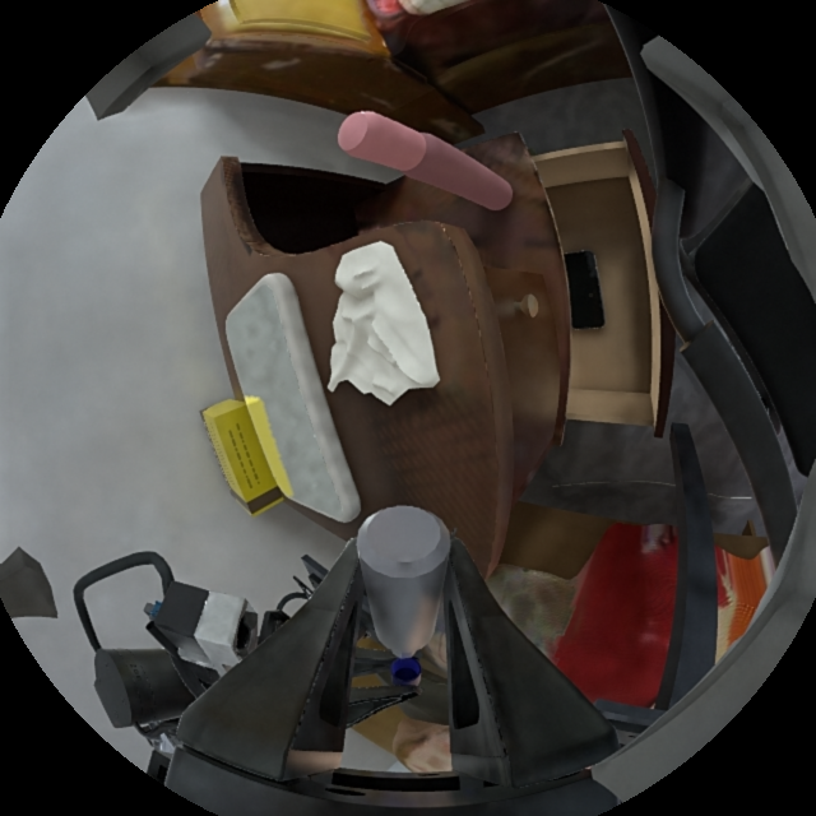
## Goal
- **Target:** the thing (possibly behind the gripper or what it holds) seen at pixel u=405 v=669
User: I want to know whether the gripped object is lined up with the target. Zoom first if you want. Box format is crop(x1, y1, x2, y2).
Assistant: crop(360, 590, 490, 720)
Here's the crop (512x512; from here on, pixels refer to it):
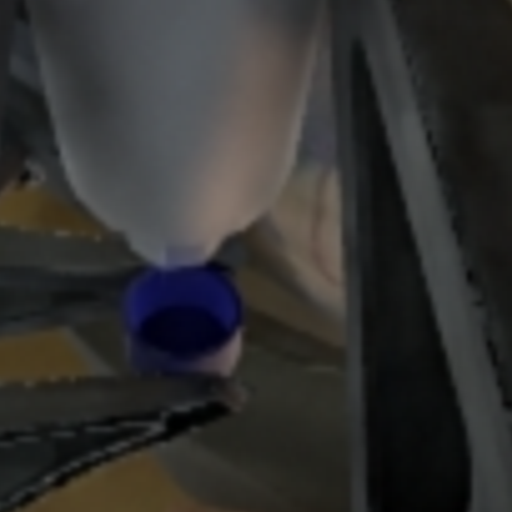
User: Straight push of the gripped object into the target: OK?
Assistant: No. Swing the gripped object's tail end 5° farther from the camera, pivoting on its leading end. Move the gripped object 1.0 mm right and 4.4 mm closer to the camera. Then push it straight in.
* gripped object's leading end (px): [175, 224]
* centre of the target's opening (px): [182, 310]
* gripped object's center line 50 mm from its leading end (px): [172, 83]
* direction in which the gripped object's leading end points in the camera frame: [0.00, 0.88, 0.47]
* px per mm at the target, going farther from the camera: 5.8
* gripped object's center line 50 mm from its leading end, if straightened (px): [175, 48]
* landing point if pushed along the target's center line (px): [175, 285]
